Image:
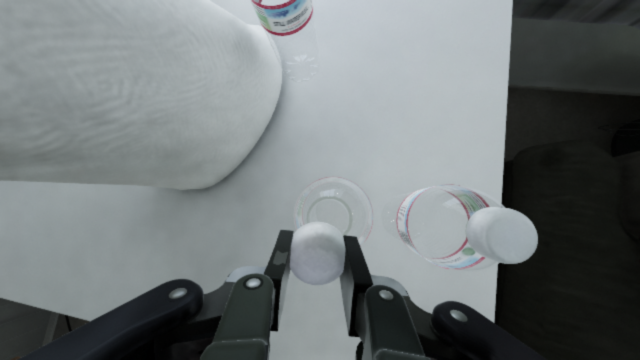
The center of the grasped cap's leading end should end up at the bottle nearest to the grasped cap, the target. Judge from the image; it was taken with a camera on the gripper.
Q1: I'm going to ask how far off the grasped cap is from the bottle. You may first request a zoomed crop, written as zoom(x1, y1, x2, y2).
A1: zoom(240, 160, 400, 320)
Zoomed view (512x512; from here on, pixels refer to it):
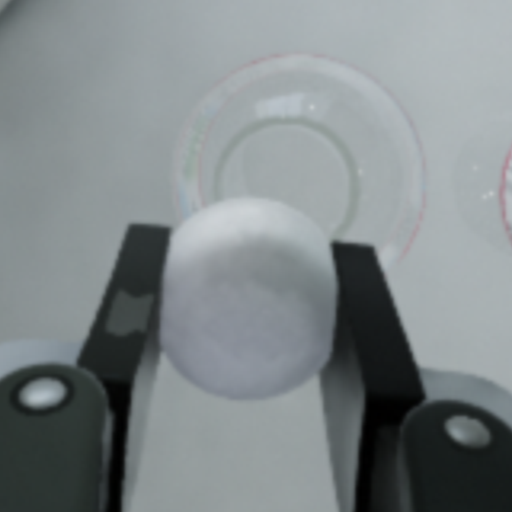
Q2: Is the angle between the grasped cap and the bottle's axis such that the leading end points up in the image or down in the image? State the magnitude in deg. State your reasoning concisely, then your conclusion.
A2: Leading end at (248, 280)
10 mm back along its center line: (248, 314)
If it were straight, that would be at (240, 293)
The difference has a component of 22.2 px down in the image
At about 7.13 px/mm, that's 22.2 / 7.13 = 3.1 mm
Its rear end leans asin(3.1 / 10) = 18° that way, so its leading end points up in the image
Final answer: Up, 18°
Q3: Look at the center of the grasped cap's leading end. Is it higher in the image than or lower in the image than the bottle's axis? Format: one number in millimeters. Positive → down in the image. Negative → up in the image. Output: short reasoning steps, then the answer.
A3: Leading end at (248, 280), bottle at (282, 191)
Gap along the axis ≈ 8.5 mm
Pushed straight on, it lands at (254, 271)
Its miss has a component of 80.2 px down in the image
Scale that way ≈ 5.93 px/mm
Offset = 80.2 / 5.93 = 13.5 mm
Final answer: +13.5
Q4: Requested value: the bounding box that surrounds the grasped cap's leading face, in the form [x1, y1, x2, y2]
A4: [159, 196, 337, 360]
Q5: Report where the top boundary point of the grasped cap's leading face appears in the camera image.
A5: (248, 196)
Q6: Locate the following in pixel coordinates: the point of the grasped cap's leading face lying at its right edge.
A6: (337, 277)
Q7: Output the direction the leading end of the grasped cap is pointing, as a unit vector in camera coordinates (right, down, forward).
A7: [-0.01, -0.19, 0.98]
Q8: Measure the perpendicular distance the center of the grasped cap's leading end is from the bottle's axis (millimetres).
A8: 14.4 mm
